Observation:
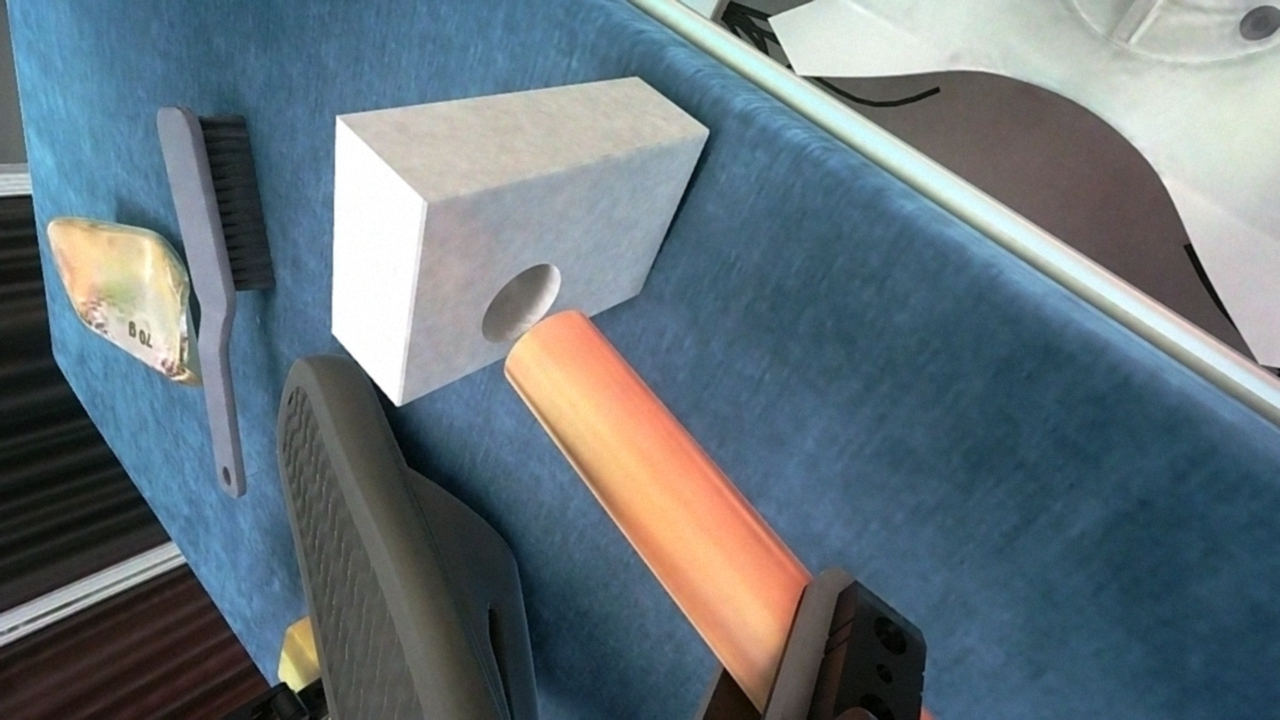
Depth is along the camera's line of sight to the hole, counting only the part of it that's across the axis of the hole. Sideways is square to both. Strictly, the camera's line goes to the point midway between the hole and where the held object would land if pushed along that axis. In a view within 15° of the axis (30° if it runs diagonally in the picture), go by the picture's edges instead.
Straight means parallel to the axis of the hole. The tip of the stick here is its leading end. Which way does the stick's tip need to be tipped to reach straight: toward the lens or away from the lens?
Toward the lens, by 2.4°.
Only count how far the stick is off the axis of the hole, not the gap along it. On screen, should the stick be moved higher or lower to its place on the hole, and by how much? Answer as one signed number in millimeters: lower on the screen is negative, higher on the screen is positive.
+3.3 mm
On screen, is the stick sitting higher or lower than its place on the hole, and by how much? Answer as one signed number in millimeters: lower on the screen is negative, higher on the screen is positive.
-3.3 mm
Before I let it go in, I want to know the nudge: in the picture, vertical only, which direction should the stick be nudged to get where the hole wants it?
Up
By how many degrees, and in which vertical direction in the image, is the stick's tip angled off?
5.9° up
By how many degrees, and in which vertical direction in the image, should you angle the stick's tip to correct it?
5.9° down
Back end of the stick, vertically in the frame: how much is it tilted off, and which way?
5.9°, down
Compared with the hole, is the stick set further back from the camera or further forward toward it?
Further forward
